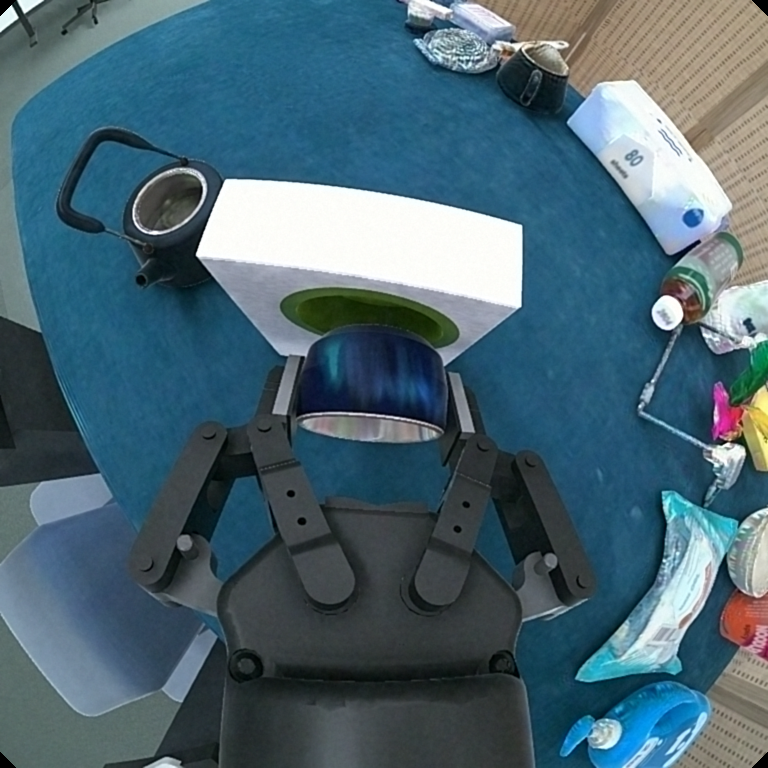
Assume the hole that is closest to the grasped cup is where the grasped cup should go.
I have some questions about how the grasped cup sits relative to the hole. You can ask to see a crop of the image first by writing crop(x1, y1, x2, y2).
crop(260, 190, 580, 510)
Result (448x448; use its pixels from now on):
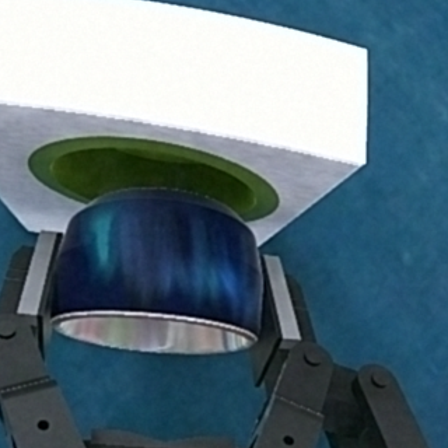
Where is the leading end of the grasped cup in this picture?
[163, 221]
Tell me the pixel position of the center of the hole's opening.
[152, 189]
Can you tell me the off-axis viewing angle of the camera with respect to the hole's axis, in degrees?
72.6 degrees
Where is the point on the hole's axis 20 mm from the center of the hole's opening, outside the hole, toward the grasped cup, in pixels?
[141, 251]
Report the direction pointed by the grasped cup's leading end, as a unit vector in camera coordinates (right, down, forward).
[0.08, -0.95, 0.29]
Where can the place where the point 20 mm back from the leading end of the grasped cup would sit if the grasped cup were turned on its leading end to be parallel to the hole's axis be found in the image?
[153, 284]
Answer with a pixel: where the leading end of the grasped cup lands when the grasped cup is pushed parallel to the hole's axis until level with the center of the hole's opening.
[167, 194]
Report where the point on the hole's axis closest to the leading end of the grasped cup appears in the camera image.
[147, 216]
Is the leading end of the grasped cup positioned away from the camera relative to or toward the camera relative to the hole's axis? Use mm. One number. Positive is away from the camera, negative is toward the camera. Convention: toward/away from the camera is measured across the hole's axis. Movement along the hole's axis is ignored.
+3
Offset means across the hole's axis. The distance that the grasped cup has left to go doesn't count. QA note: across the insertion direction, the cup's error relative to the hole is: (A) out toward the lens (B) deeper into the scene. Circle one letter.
B
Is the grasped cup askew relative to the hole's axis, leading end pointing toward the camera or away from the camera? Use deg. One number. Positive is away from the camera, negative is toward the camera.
+8.4
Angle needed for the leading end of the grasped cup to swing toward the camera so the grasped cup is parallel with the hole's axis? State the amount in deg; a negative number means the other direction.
+8.4
